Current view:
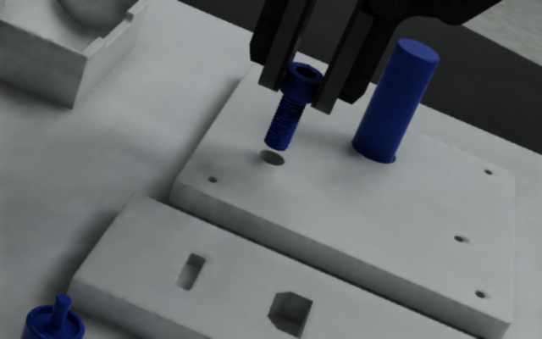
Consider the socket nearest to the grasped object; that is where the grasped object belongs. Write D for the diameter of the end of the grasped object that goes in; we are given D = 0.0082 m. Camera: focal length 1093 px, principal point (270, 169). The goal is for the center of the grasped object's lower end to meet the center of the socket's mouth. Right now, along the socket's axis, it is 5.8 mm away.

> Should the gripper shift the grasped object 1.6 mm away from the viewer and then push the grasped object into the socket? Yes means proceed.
Yes. It's already straight, so go ahead.

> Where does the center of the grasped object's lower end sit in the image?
(275, 144)

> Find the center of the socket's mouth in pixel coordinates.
(271, 157)

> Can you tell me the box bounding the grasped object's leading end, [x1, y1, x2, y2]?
[263, 137, 287, 151]

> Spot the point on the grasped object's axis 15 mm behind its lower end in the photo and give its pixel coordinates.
(291, 106)

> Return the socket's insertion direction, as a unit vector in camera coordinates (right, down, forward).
[-0.34, 0.82, 0.46]

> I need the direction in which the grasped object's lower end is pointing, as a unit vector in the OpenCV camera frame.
[-0.34, 0.80, 0.49]

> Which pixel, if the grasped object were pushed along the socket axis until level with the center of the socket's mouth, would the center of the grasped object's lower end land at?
(269, 159)

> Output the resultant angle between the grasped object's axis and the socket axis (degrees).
2
